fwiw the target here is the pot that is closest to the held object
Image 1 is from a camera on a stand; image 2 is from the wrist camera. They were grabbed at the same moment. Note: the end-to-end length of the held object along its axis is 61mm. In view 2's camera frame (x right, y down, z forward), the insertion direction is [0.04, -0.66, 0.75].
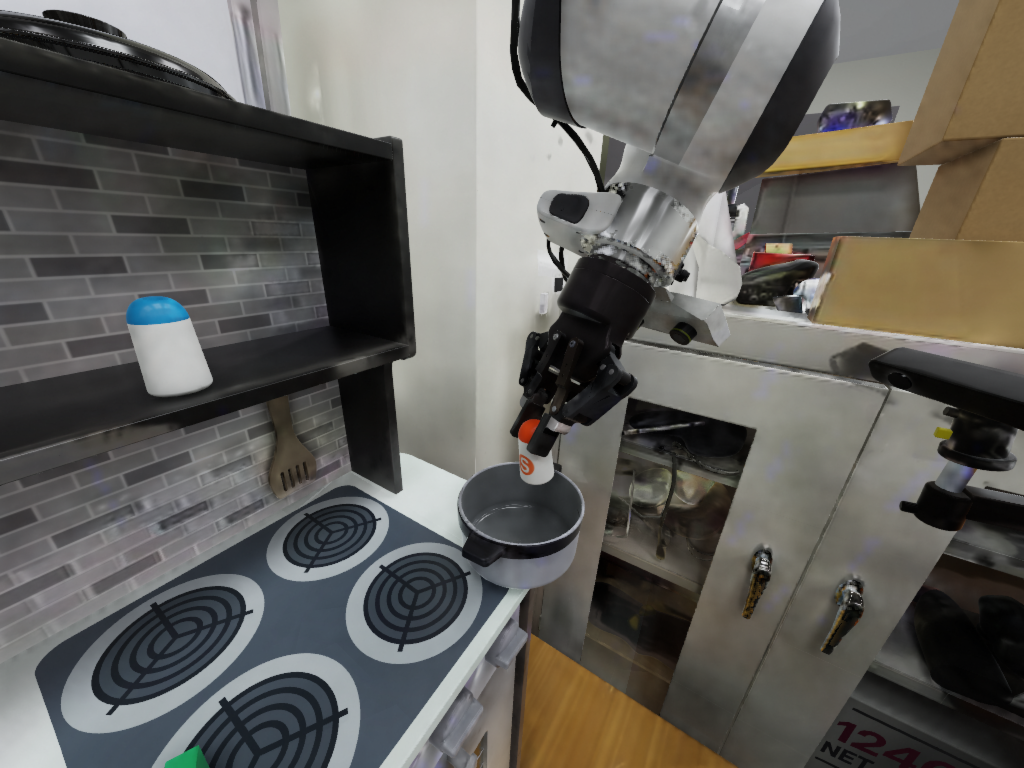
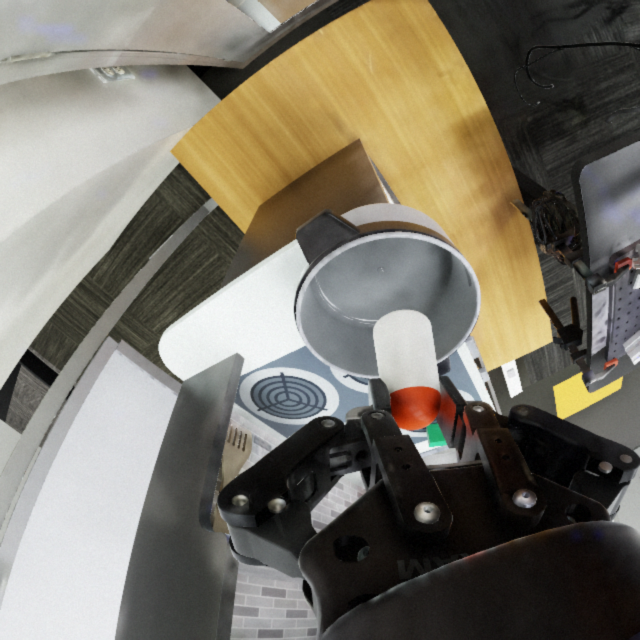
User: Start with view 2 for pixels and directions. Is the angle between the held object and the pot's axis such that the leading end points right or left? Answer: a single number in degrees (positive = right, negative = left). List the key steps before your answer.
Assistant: Leading end at (401, 327)
50 mm back along its center line: (412, 406)
If it were straight, that would be at (415, 399)
The difference has a component of 4.1 px left
At about 2.08 px/mm, that's 4.1 / 2.08 = 2.0 mm
Its rear end leans asin(2.0 / 50) = 2° that way, so its leading end points right
So: 2

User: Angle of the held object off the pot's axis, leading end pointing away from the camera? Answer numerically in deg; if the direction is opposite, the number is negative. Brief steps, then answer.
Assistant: If it were straight, the held object would be seen about 44° from end-on
It's seen about 52° from end-on
Its rear end leans 52 - 44 = 8° away from the camera, so its leading end points toward the camera
So: -8

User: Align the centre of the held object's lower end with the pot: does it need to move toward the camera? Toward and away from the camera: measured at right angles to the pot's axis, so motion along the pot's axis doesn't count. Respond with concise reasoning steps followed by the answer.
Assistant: View 2: leading end at (401, 327), pot at (391, 319)
View 1: leading end at (537, 474), pot at (521, 497)
Let g be the gap along the axis, d the offset away from view 2's camera, and s the offset to the right in view 2
s ≈ 5.5 mm
In view 2 it looks 5.2 mm out along the axis: 0.68 g + 0.74 d - 0.01 s = 5.2
In view 1 it looks 21.9 mm out along the axis: 0.78 g - 0.43 d - 0.46 s = 21.9
Solving: g = 23.4 mm, d = -14.4 mm
So: no

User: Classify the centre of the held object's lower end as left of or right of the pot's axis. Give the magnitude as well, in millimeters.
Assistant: 5.5 mm right
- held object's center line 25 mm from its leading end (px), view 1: (535, 454)
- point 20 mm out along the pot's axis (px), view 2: (395, 341)
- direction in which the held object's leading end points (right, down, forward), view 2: [0.03, -0.76, 0.65]
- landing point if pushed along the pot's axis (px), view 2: (395, 301)
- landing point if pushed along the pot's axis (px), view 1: (535, 494)
